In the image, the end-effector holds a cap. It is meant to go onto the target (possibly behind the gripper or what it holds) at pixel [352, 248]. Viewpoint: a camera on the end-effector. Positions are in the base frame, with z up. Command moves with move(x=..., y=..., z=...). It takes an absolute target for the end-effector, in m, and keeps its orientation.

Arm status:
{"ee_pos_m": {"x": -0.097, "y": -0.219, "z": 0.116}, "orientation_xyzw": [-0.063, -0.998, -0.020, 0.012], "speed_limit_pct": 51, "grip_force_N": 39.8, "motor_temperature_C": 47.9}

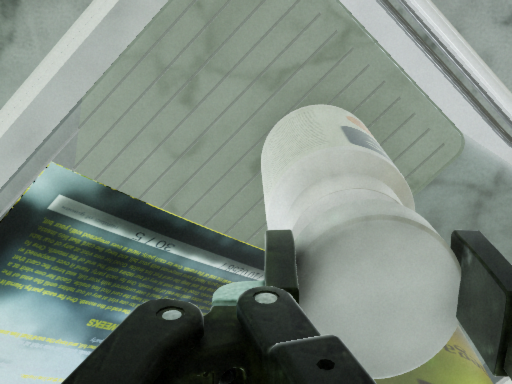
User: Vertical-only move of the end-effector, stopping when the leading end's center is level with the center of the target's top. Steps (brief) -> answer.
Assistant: Now at {"x": -0.097, "y": -0.219, "z": 0.116}
Move by {"x": 0.000, "y": 0.000, "z": -0.019}
x: -0.097 + 0.000 = -0.097
y: -0.219 + 0.000 = -0.219
z: 0.116 - 0.019 = 0.097
=> move(x=-0.097, y=-0.219, z=0.097)

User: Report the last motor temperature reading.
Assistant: 47.9 C
